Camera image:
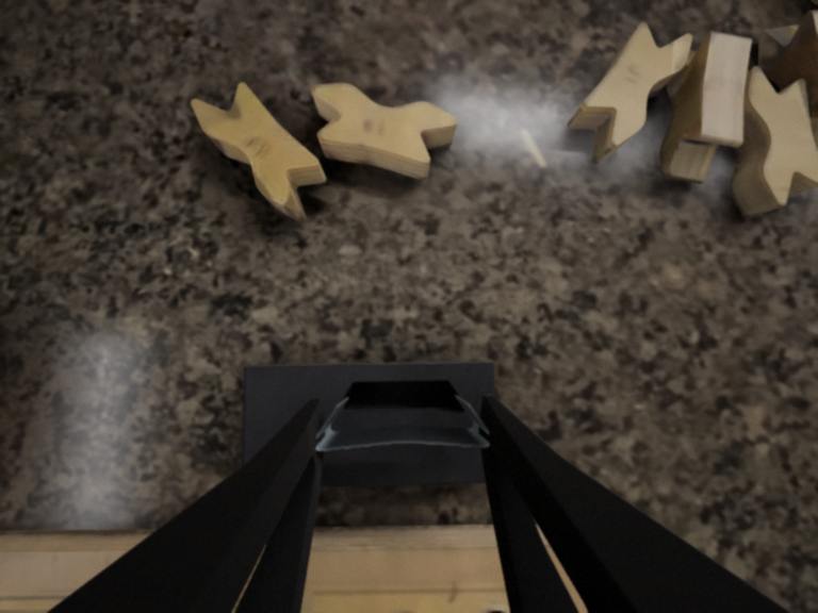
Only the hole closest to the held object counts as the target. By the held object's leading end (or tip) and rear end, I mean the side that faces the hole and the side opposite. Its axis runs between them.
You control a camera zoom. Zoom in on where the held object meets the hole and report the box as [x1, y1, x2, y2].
[280, 280, 520, 520]
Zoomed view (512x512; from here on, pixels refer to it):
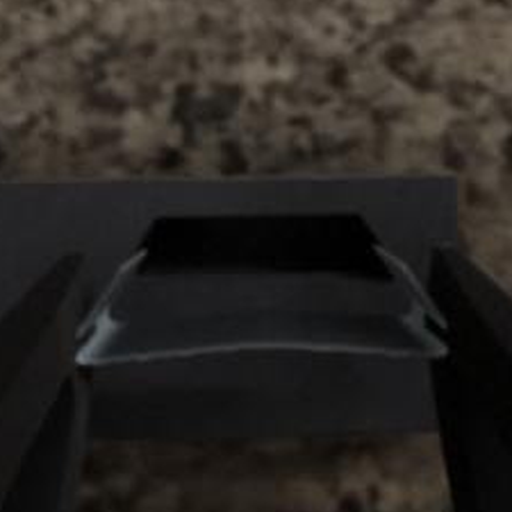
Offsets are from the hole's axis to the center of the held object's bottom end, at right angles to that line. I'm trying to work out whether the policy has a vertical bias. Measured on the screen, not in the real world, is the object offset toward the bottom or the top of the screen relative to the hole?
Bottom
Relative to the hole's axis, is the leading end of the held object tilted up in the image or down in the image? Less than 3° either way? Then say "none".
none
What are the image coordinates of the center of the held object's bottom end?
[260, 285]
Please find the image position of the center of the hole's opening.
[258, 250]
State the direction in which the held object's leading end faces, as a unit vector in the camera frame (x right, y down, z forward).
[-0.03, 0.12, 0.99]
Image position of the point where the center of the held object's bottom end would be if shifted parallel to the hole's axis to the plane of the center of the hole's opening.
[259, 265]
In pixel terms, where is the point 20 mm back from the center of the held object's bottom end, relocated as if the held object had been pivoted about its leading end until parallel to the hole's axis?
[262, 313]
